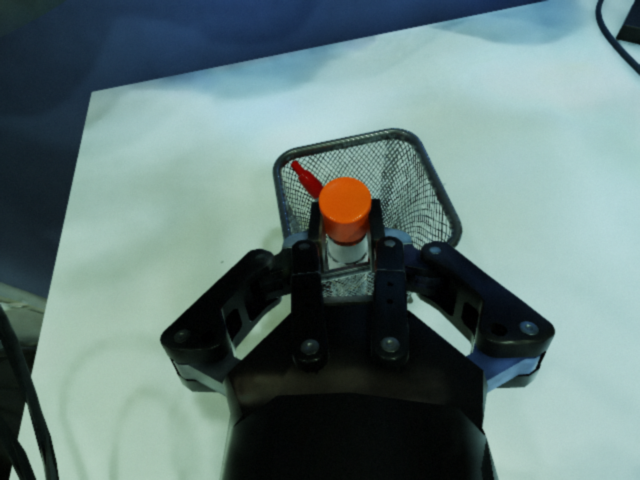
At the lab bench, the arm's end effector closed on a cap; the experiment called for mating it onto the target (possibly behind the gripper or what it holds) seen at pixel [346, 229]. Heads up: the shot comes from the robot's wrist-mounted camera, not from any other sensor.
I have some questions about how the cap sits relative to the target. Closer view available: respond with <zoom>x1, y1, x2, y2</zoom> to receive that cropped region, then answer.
<zoom>290, 160, 390, 260</zoom>
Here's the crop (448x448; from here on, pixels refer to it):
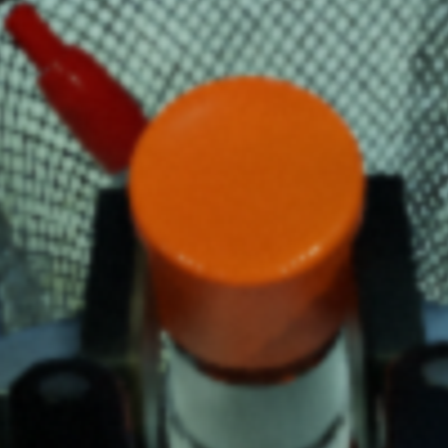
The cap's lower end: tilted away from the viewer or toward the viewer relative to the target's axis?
away
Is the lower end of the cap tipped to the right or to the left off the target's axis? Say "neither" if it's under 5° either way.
neither
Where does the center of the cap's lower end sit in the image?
[251, 270]
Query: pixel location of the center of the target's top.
[254, 311]
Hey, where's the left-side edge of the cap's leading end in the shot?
[144, 275]
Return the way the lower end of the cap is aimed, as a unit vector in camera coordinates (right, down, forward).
[0.09, 0.38, 0.92]
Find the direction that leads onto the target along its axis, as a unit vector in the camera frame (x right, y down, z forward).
[0.08, 0.54, 0.84]
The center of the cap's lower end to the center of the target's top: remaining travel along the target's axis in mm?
9.9 mm
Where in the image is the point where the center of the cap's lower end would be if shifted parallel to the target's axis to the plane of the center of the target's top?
[253, 314]
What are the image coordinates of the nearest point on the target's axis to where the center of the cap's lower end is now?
[252, 267]
